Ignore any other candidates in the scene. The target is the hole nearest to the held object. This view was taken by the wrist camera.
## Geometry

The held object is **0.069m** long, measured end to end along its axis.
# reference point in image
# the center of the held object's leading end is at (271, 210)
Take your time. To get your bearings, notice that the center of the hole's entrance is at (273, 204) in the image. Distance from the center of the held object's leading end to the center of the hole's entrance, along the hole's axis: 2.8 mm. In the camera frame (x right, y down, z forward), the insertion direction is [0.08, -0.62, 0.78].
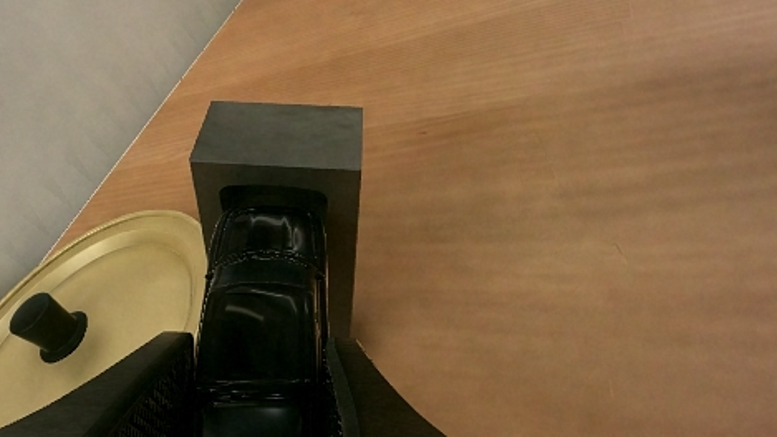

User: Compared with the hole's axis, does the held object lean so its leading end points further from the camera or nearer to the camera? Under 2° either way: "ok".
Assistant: Nearer
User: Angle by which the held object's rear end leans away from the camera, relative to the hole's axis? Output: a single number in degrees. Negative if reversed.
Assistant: 5
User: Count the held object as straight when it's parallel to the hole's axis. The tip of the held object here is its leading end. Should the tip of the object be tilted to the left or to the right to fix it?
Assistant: The tip should be tilted to the right.
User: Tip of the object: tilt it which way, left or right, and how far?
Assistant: 6° to the right
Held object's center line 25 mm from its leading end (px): (266, 297)
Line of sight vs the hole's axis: 45°
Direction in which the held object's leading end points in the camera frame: [0.00, -0.70, 0.71]
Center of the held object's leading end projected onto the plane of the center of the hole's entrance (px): (272, 203)
